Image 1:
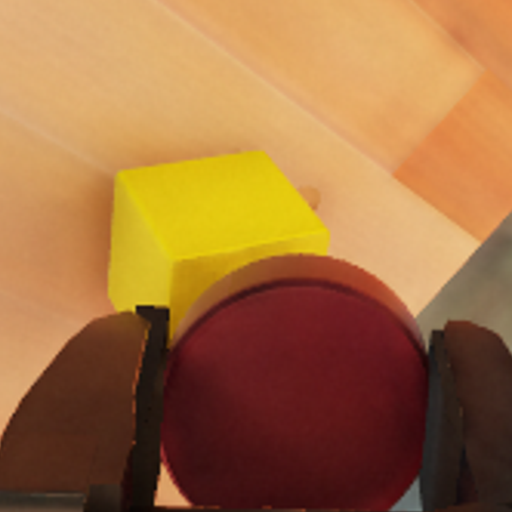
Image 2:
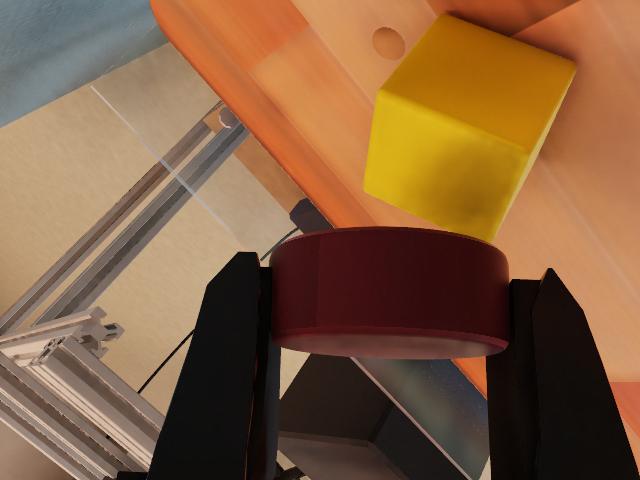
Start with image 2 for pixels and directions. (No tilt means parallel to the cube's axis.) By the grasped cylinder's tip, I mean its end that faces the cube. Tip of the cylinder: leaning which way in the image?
Left

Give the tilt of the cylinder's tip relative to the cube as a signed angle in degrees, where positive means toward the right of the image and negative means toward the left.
-31°

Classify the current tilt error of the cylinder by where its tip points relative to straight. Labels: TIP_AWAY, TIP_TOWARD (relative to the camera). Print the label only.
TIP_TOWARD

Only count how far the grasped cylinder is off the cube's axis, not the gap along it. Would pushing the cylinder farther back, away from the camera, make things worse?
Yes

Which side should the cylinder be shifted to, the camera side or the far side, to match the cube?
The camera side, 2.5 mm.

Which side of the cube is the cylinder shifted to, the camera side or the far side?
The far side, 2.5 mm.
